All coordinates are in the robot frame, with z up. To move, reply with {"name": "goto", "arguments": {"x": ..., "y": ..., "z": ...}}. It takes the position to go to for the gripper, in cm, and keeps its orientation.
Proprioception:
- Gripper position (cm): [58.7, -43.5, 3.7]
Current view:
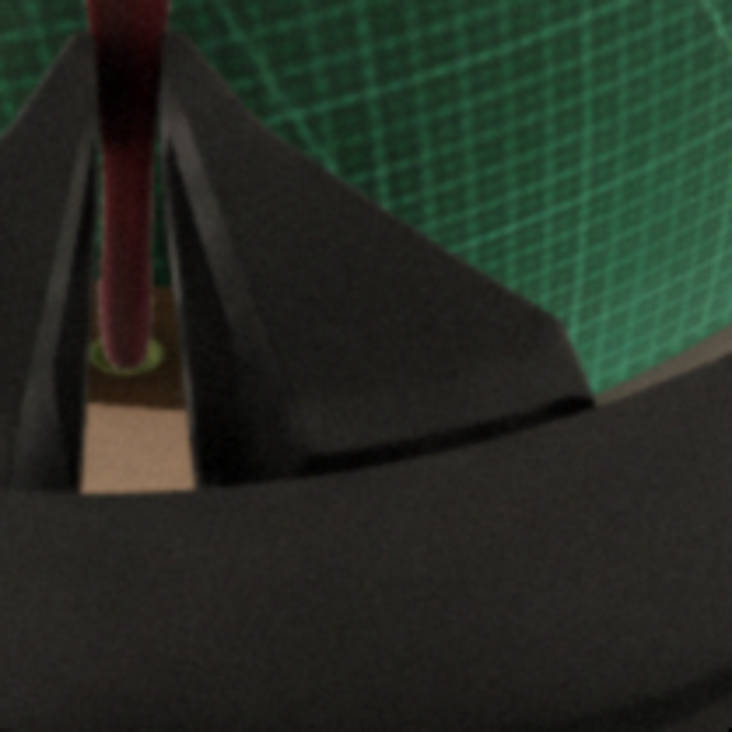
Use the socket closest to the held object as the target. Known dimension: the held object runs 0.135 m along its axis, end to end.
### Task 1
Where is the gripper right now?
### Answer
[58.7, -43.5, 3.7]
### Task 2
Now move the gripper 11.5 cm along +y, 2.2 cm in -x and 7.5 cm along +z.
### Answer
{"name": "goto", "arguments": {"x": 56.5, "y": -32.0, "z": 11.2}}
